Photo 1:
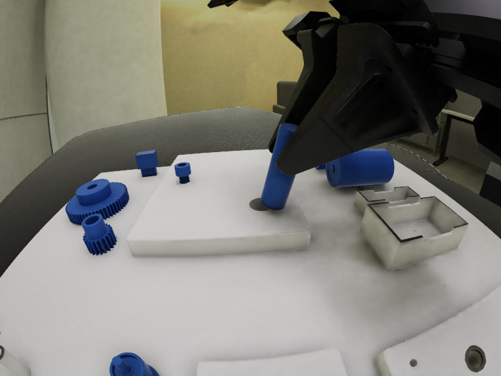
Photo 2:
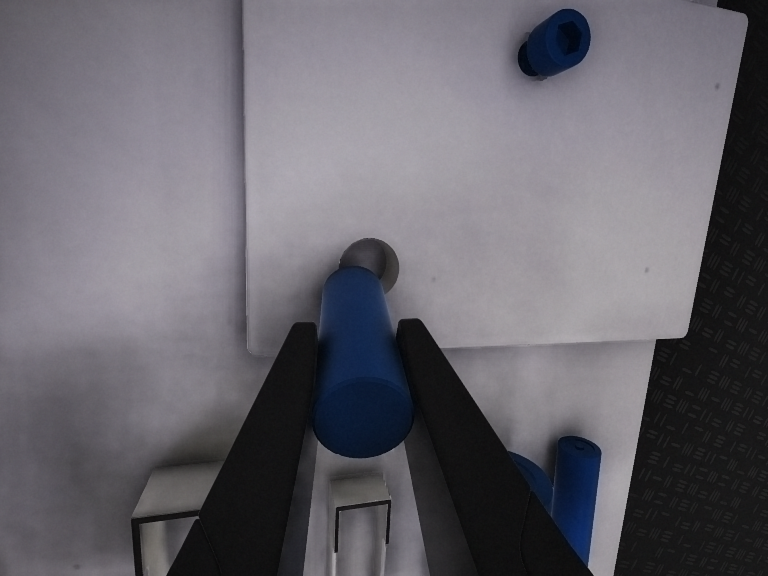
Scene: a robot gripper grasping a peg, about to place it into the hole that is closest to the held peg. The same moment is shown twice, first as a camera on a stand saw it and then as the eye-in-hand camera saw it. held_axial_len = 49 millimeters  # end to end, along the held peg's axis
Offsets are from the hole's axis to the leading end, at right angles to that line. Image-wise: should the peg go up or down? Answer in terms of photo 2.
Up
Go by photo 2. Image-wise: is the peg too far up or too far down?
Too far down
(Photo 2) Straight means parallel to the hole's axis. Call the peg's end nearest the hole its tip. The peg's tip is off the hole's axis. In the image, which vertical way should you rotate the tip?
Down
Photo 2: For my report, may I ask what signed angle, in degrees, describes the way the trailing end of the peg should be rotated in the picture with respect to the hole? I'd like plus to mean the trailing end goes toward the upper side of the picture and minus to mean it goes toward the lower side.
+12°
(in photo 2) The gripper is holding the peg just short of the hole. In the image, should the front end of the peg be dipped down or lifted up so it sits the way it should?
down
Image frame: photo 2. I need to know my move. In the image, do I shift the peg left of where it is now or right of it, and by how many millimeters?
Right of it, 5.3 mm
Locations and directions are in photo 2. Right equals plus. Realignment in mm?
5.3 mm
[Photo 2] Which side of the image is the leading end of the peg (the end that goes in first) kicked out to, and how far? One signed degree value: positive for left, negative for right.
-8°
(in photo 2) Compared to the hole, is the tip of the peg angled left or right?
Right.
